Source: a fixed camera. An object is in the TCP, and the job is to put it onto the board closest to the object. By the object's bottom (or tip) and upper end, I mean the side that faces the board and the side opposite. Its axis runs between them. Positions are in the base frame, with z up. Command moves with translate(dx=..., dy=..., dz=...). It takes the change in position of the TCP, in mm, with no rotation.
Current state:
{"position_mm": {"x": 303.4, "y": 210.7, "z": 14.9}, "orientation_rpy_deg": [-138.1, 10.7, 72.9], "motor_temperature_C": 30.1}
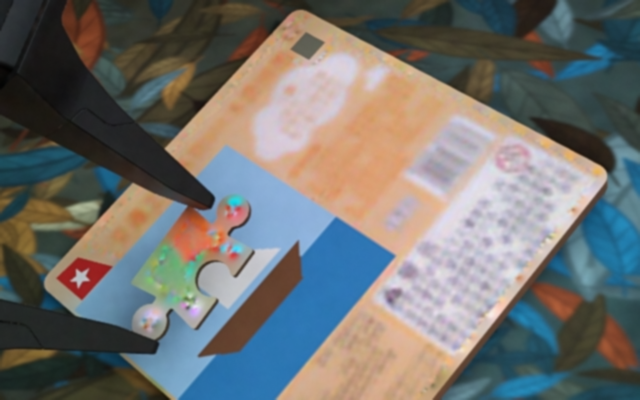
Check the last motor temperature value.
30.1 C
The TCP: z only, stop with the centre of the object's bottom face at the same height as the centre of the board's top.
translate(dx=0.0, dy=0.0, dz=-39.4)
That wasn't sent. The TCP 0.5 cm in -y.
translate(dx=0.0, dy=-5.0, dz=0.0)
